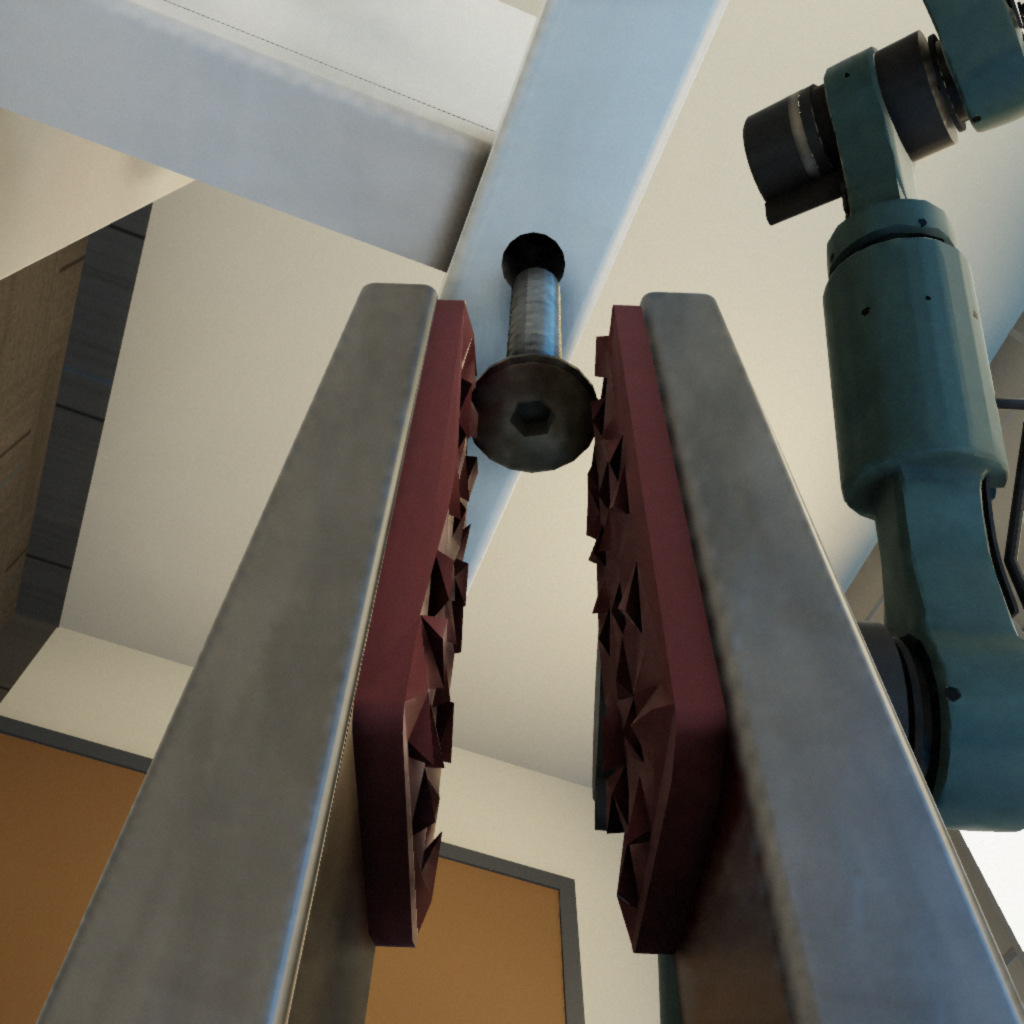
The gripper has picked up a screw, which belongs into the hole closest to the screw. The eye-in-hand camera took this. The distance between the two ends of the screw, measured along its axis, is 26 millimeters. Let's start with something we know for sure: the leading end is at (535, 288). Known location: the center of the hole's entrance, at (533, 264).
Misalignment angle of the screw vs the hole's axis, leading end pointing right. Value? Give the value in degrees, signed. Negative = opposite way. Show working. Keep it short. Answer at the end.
Leading end at (535, 288)
20 mm back along its center line: (533, 383)
If it were straight, that would be at (537, 357)
The difference has a component of 3.9 px left
At about 12.32 px/mm, that's 3.9 / 12.32 = 0.3 mm
Its tail end leans asin(0.3 / 20) = 1° that way, so its leading end points right
So: 1
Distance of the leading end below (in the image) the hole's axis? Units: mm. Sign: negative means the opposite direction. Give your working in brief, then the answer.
Leading end at (535, 288), hole at (533, 264)
Gap along the axis ≈ 3.2 mm
Pushed straight in, it lands at (535, 279)
Its miss has a component of 14.9 px down in the image
Scale that way ≈ 9.84 px/mm
Offset = 14.9 / 9.84 = 1.5 mm
So: 1.5
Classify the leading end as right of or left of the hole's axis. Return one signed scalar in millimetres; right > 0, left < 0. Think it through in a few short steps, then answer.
Leading end at (535, 288), hole at (533, 264)
Gap along the axis ≈ 3.2 mm
Pushed straight in, it lands at (535, 279)
Its miss has a component of 2.5 px right
Scale that way ≈ 9.88 px/mm
Offset = 2.5 / 9.88 = 0.3 mm
So: 0.3
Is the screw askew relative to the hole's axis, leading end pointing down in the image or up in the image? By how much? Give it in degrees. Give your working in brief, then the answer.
Leading end at (535, 288)
20 mm back along its center line: (533, 383)
If it were straight, that would be at (537, 357)
The difference has a component of 25.7 px down in the image
At about 11.66 px/mm, that's 25.7 / 11.66 = 2.2 mm
Its tail end leans asin(2.2 / 20) = 6° that way, so its leading end points up in the image
So: up, 6°
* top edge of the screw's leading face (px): (536, 264)
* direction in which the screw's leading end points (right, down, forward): [0.03, -0.58, 0.82]
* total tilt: 6°
